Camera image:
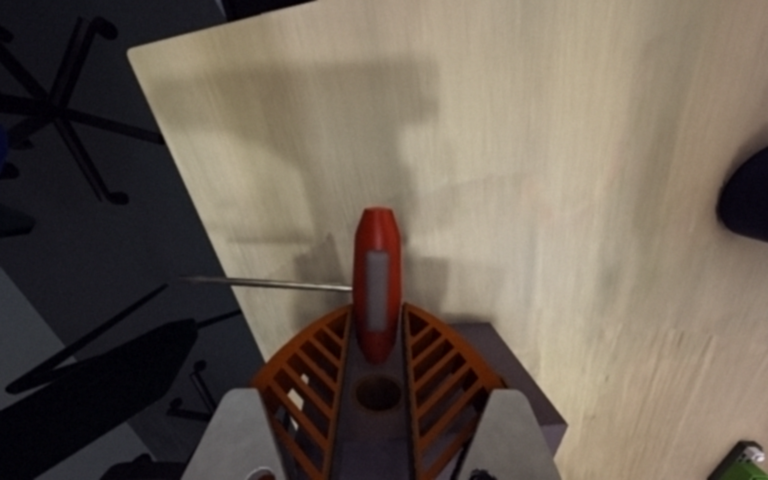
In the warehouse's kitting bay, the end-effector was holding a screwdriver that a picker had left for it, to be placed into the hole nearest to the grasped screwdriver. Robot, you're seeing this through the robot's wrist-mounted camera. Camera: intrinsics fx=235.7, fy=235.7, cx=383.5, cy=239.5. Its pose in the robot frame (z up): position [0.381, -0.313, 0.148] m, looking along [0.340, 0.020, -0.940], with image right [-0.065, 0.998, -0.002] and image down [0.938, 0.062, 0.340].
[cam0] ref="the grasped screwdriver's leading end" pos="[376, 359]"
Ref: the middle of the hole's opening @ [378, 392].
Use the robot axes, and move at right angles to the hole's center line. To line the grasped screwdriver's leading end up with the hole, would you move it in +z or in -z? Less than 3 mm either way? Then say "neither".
+z

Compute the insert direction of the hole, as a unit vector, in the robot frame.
[1.00, 0.03, 0.00]

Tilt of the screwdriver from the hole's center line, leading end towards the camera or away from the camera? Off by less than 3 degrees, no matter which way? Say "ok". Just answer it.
ok

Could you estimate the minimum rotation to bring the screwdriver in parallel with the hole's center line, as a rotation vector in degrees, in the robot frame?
[0, 1, -1]

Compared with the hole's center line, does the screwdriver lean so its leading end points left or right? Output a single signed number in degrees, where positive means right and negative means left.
1

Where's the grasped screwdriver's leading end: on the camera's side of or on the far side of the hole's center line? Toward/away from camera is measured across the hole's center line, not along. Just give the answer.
Far side

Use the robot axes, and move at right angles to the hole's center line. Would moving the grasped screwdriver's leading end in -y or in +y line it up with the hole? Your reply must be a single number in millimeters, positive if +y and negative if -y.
2.0
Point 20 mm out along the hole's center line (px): [379, 364]
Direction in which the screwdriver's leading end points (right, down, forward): [-0.02, 0.95, 0.32]

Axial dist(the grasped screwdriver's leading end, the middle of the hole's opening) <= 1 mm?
No
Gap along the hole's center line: 14.0 mm
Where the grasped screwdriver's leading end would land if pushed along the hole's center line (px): [375, 378]
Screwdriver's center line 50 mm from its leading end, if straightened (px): [378, 279]
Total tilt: 1 degree
